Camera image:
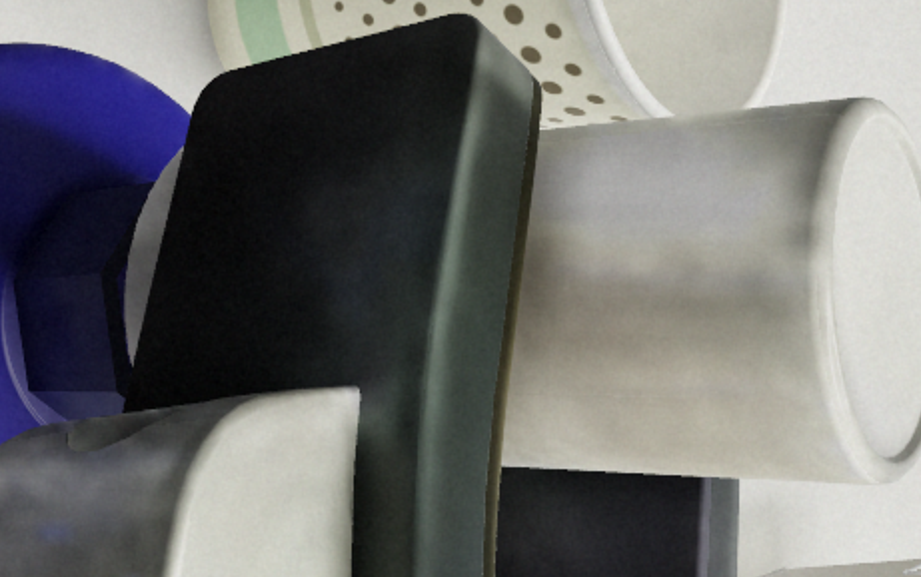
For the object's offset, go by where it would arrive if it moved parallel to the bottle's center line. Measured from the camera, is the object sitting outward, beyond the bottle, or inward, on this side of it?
Inward

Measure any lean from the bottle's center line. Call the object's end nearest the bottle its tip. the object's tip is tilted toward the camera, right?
yes

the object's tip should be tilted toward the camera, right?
no
